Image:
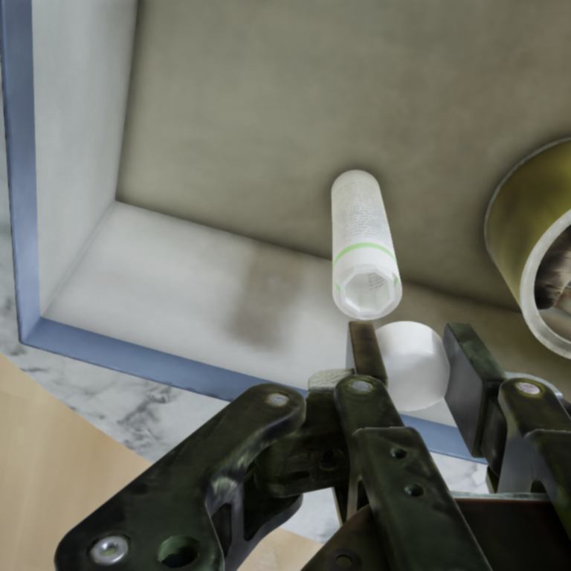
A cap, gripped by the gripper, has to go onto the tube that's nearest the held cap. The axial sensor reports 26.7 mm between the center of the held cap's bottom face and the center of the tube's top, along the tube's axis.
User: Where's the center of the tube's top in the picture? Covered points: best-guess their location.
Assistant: (367,292)
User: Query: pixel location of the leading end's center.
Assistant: (403,353)
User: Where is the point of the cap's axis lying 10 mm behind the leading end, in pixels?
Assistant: (407,373)
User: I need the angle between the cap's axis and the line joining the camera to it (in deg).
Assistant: 37.3°
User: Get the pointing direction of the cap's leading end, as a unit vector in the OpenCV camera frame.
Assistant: [0.05, -0.49, 0.87]
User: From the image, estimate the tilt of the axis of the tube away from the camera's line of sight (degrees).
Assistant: 31.5°
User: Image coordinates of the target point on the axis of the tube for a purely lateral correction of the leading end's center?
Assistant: (373,338)
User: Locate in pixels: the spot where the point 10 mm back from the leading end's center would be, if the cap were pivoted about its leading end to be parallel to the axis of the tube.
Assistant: (407,374)
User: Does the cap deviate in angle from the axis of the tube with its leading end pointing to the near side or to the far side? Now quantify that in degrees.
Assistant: Far side, 0.8°
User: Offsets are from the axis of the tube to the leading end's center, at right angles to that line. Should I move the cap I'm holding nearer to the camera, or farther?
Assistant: I should move it nearer.
